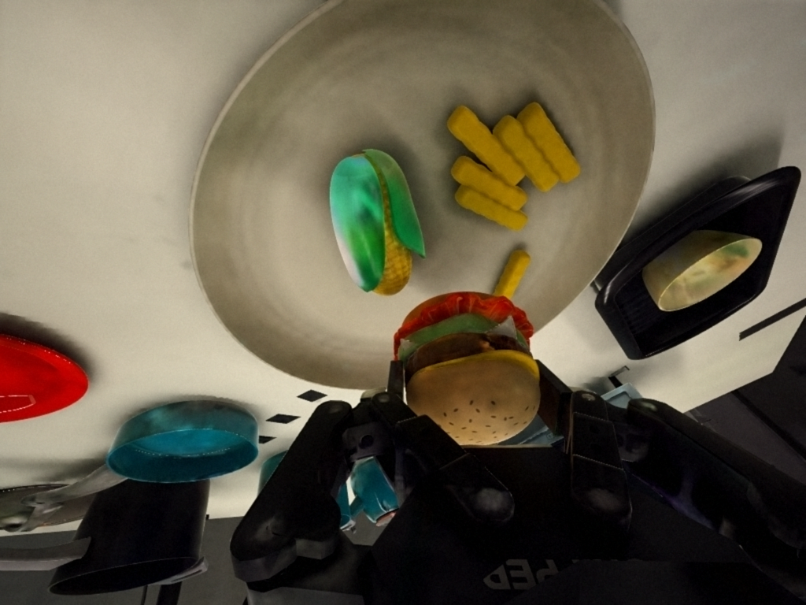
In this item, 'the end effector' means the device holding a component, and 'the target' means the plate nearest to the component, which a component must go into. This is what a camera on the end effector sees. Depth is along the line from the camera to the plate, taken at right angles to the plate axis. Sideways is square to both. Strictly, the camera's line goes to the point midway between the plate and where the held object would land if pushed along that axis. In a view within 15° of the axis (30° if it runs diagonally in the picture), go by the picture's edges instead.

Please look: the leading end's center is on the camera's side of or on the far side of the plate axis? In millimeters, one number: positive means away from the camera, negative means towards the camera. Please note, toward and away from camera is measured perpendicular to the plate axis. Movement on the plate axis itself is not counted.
+23.5
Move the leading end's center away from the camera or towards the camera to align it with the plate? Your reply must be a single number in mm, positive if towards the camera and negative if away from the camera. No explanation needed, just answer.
+23.5
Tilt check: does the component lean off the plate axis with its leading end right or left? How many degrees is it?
Right, 14°
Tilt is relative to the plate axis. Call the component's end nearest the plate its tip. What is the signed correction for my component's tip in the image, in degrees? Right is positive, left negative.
-14°
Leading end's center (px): (456, 328)
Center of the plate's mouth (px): (442, 277)
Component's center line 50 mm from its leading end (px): (469, 409)
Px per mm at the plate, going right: 1.7
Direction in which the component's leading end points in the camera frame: [-0.01, -0.75, 0.66]
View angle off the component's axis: 54°
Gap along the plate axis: 20.7 mm
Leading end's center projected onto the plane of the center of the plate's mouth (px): (445, 304)
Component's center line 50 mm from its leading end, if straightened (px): (495, 404)
